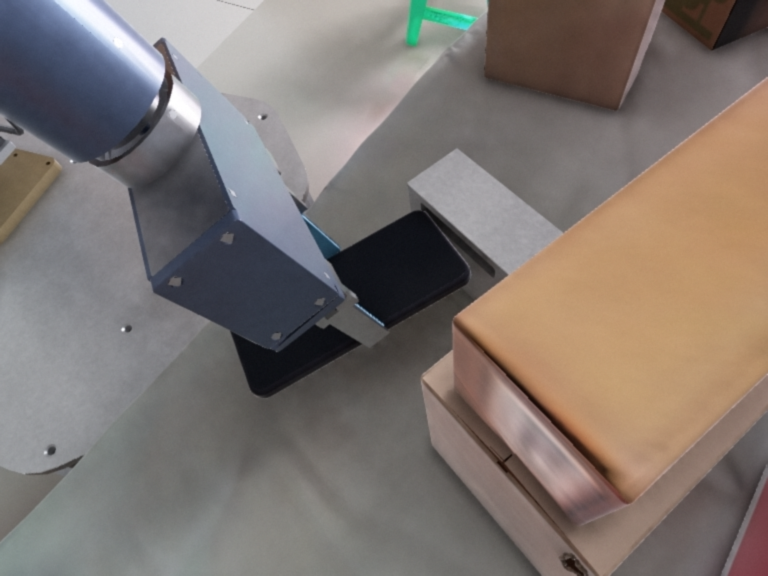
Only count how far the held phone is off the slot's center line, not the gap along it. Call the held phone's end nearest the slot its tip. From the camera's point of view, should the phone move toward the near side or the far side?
Toward the far side.

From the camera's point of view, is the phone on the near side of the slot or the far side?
The near side.

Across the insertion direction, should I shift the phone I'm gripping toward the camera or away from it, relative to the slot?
I should shift it away from the camera.

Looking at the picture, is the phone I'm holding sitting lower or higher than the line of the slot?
higher

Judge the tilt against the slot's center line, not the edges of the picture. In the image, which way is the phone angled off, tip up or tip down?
Tip down

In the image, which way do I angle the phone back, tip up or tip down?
Tip up

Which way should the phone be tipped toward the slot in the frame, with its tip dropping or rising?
rising

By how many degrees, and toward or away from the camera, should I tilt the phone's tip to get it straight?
9 degrees, away from the camera.

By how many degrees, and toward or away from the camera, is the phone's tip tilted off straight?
9 degrees, toward the camera.

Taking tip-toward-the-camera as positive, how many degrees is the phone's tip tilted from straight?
9 degrees
